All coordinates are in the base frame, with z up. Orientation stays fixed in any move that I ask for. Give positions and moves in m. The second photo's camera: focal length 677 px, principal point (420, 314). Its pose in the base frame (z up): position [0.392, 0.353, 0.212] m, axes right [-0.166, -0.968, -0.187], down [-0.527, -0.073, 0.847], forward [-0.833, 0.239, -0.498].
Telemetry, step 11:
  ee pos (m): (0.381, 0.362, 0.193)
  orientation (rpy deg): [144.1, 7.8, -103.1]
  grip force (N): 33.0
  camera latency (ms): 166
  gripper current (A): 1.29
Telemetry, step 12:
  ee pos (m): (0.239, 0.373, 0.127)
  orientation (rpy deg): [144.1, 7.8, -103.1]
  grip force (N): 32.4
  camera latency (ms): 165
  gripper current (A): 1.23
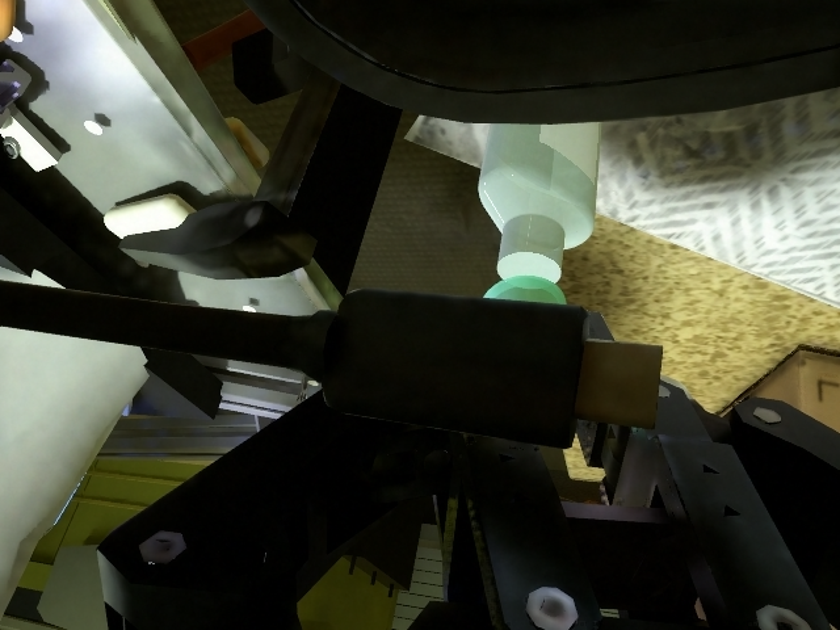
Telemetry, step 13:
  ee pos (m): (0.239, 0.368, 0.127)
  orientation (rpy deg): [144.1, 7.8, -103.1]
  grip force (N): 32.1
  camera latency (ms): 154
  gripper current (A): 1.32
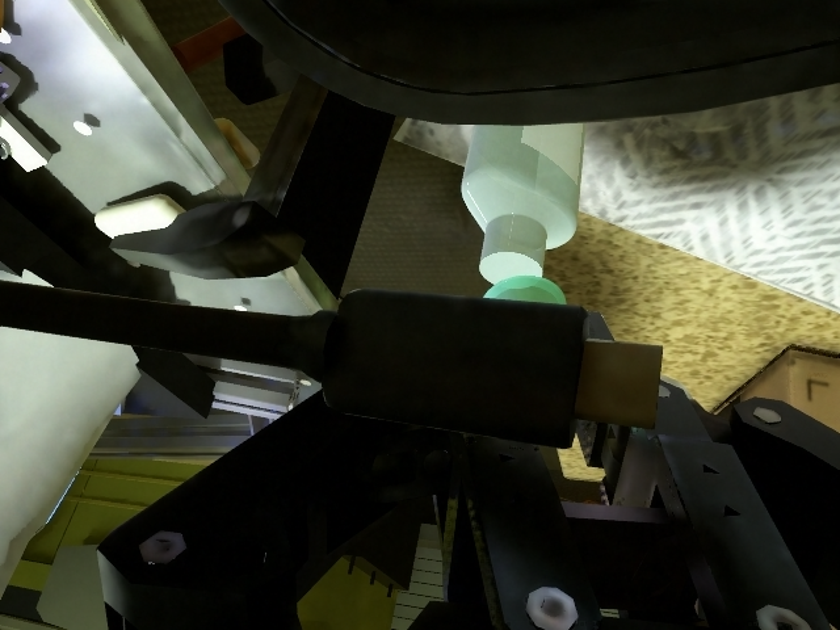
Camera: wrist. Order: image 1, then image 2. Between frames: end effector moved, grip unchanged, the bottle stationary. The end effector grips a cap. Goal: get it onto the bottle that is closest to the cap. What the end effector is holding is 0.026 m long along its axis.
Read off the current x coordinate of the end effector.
0.239 m
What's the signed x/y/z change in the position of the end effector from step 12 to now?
(0.000, -0.005, 0.000)
